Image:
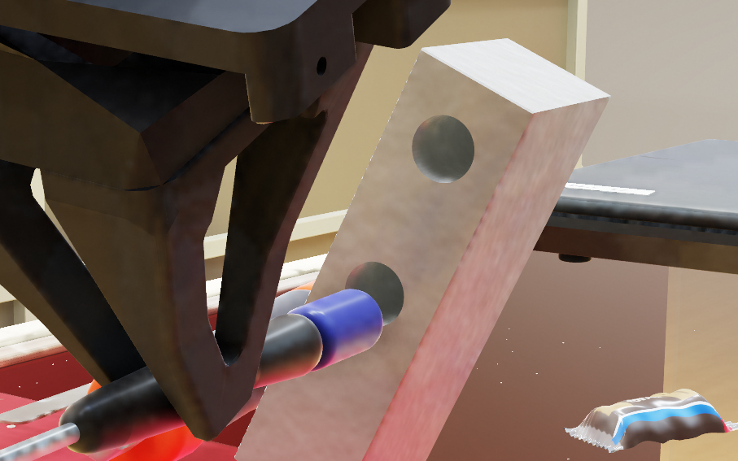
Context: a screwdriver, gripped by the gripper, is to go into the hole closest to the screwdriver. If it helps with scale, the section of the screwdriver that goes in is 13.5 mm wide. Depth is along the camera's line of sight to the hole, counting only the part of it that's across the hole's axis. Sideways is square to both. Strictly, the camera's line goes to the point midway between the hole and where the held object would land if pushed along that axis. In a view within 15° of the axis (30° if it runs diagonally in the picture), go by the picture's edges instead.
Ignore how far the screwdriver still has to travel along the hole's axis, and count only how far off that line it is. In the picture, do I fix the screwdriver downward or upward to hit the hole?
Fix it upward in the picture.
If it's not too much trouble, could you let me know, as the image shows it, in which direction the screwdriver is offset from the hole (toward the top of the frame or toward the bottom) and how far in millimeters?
Toward the bottom of the frame, 3.6 mm
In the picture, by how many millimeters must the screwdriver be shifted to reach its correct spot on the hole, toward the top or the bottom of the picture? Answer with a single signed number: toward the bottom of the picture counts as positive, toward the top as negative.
-3.6 mm
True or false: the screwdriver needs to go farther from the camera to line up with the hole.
True
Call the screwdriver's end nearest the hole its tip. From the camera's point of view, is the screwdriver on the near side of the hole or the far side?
The near side.
